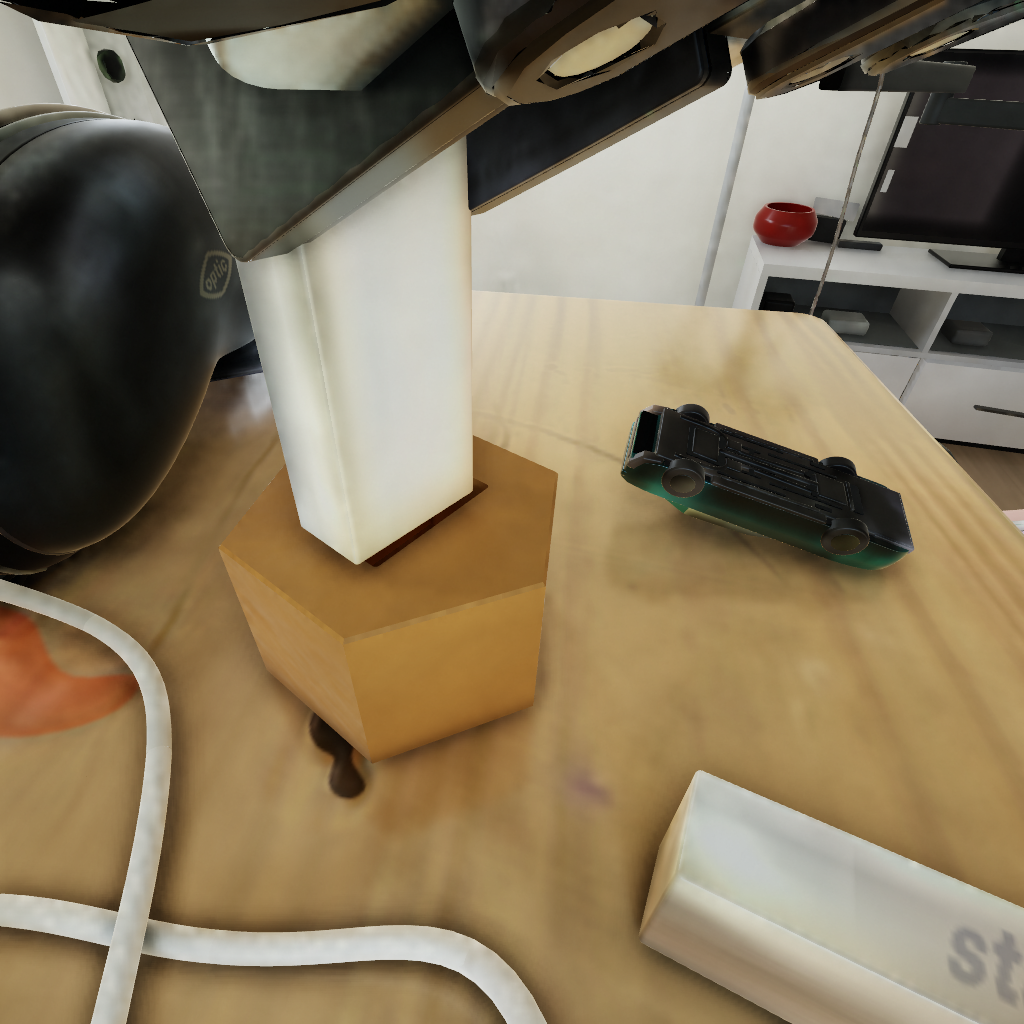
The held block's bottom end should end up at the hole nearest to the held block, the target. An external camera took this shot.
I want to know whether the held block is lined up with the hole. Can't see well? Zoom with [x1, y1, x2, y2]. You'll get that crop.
[140, 120, 710, 690]
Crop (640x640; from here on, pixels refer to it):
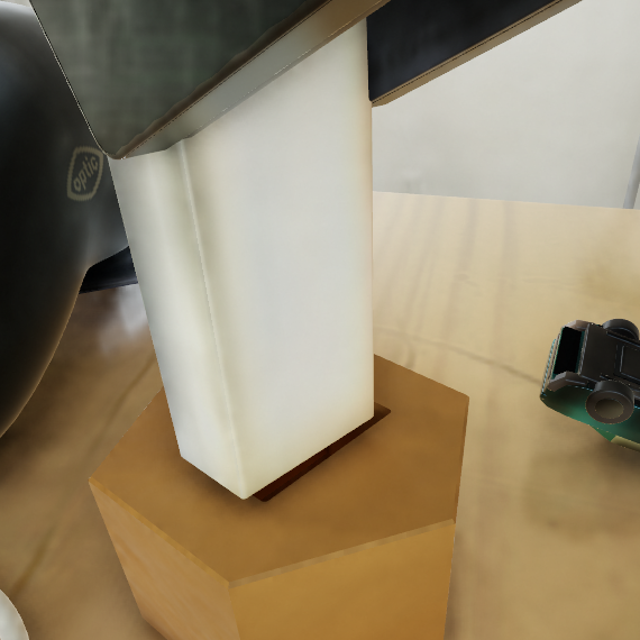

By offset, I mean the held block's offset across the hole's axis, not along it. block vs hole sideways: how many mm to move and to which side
2.3 mm, right

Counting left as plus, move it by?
-2.3 mm

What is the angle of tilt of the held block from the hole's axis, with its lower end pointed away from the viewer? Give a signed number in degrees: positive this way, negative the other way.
-1

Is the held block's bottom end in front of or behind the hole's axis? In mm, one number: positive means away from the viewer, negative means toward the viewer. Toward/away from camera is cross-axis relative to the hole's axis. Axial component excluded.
-3.4

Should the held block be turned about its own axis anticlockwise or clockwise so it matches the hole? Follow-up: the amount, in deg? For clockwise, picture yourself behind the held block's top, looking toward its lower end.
2° anticlockwise
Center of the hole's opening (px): (297, 431)
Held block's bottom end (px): (282, 436)
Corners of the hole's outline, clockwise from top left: (190, 454), (322, 376), (393, 411), (264, 503)
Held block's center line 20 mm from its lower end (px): (268, 316)
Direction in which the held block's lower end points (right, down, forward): [-0.04, 0.79, 0.61]
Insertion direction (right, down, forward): [-0.04, 0.78, 0.63]
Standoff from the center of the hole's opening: 2.0 mm
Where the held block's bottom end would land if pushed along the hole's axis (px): (283, 446)
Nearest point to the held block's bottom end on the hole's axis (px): (296, 421)
